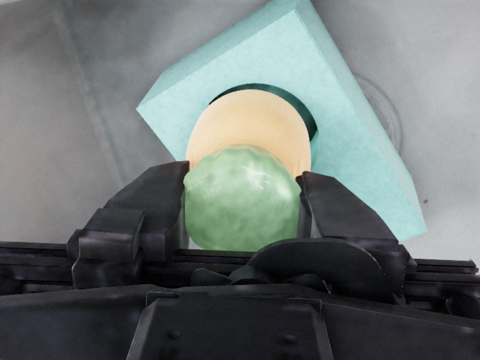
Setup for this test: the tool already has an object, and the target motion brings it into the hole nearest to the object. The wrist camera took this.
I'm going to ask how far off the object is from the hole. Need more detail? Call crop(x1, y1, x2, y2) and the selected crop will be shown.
crop(90, 20, 340, 270)
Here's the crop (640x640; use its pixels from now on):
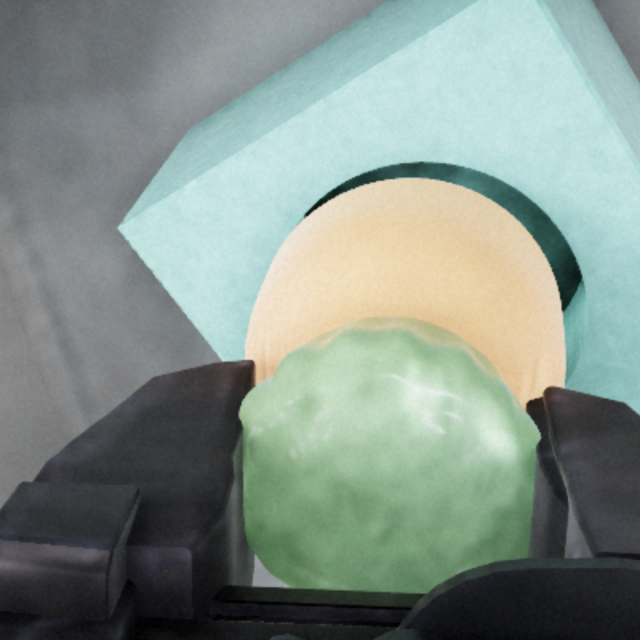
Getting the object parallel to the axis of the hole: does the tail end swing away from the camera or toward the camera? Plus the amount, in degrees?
away, 3°
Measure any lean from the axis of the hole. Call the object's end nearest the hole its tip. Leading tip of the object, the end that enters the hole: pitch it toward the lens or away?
Toward the lens
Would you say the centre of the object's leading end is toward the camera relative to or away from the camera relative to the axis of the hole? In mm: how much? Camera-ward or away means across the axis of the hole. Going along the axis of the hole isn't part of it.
toward, 0.9 mm
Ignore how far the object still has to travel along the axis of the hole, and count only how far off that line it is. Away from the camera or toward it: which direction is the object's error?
Toward the camera.
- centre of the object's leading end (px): (412, 320)
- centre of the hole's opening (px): (429, 312)
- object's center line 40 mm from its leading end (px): (383, 494)
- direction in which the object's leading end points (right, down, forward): [0.09, -0.48, 0.87]
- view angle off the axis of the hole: 28°
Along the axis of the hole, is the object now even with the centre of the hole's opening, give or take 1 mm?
no
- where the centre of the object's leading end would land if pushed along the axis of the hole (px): (416, 303)
